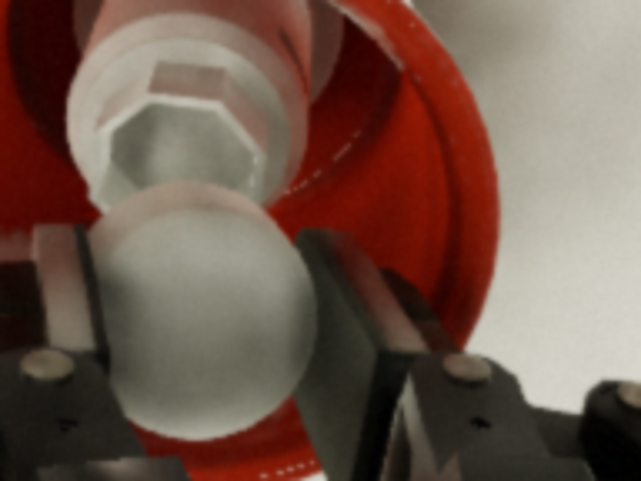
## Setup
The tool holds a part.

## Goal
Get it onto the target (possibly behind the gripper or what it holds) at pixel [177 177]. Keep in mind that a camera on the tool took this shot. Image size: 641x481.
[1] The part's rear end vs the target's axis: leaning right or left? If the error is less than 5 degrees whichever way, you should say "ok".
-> Right
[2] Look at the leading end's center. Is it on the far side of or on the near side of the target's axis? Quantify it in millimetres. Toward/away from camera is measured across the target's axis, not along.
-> 9 mm to the far side
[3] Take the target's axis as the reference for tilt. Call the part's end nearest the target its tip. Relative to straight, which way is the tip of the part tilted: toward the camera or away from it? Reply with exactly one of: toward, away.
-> away
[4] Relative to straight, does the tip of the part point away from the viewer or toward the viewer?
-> away
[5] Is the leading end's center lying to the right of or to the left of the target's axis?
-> Right
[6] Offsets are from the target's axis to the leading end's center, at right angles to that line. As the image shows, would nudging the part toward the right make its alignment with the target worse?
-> Yes
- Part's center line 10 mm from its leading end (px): (197, 318)
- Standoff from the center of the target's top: 17 mm
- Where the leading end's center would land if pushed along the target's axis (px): (195, 238)
